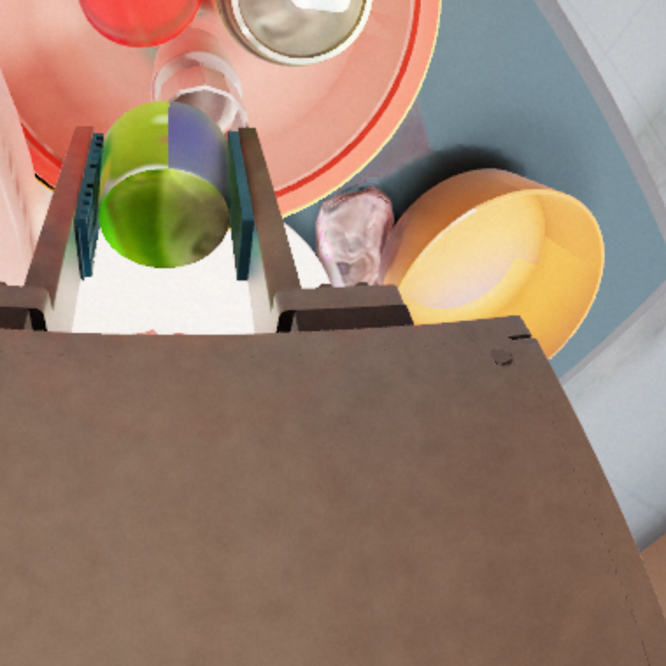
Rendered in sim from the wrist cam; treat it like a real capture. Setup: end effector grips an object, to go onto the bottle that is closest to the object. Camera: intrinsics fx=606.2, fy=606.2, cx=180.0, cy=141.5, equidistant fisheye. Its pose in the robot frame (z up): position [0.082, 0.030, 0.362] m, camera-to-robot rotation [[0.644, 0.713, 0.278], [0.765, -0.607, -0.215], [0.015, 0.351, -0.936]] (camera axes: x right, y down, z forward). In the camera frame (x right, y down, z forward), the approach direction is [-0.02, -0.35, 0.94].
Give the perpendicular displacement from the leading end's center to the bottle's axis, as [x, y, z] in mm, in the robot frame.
[8.3, 9.7, 0.0]
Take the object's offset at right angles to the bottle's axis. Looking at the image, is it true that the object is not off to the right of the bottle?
Yes
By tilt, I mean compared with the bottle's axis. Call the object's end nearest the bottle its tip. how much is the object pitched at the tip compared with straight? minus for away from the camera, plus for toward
+12°
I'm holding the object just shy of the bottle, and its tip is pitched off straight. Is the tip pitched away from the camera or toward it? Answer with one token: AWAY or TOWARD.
TOWARD
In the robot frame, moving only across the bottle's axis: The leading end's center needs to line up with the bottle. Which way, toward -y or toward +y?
+y
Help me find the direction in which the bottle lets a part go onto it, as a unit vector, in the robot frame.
[0.00, 0.00, -1.00]
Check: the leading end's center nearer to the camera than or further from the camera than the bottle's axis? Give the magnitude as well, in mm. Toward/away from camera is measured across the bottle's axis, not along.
0.9 mm nearer
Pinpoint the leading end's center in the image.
(165, 154)
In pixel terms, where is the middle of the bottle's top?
(201, 132)
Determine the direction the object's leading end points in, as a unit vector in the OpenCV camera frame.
[-0.01, -0.53, 0.85]
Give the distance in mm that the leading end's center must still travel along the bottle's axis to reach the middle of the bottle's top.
21.6 mm
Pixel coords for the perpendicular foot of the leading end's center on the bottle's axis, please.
(204, 155)
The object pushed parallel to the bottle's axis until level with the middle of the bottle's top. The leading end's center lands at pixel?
(165, 132)
